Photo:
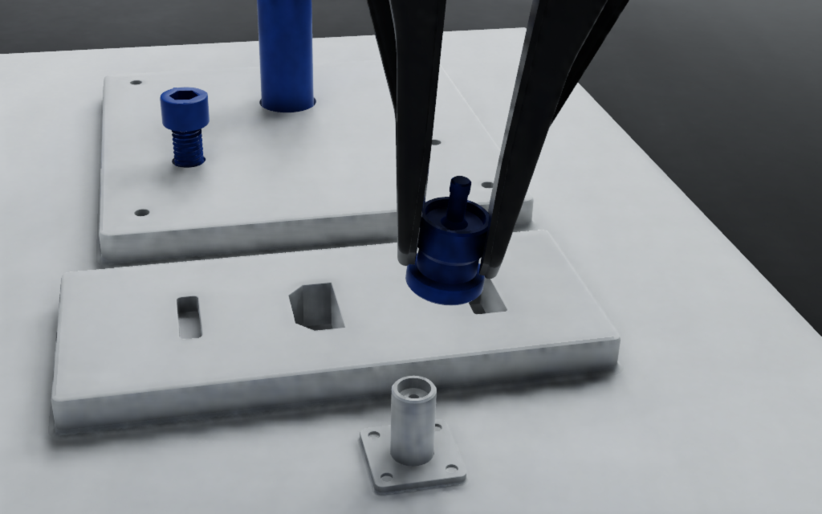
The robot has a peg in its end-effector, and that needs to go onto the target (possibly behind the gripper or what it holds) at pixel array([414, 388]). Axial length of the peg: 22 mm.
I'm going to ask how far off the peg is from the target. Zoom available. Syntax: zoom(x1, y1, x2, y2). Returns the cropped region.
zoom(260, 70, 640, 450)
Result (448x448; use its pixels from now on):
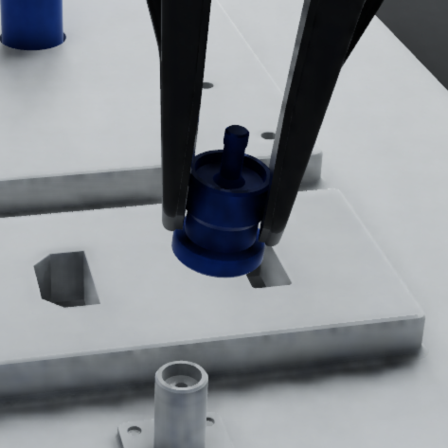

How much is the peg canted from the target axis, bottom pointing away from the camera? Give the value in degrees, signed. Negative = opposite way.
3

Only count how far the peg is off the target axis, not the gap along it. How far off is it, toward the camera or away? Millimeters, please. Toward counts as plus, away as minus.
-7.2 mm

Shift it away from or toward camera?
Toward

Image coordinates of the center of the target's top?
(181, 375)

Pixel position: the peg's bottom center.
(217, 252)

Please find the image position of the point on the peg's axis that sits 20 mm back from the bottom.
(235, 139)

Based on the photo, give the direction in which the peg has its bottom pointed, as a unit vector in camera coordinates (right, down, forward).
[-0.12, 0.83, 0.54]

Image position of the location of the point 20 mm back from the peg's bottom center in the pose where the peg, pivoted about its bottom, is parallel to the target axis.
(222, 135)

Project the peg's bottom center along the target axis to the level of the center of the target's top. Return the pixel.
(212, 349)
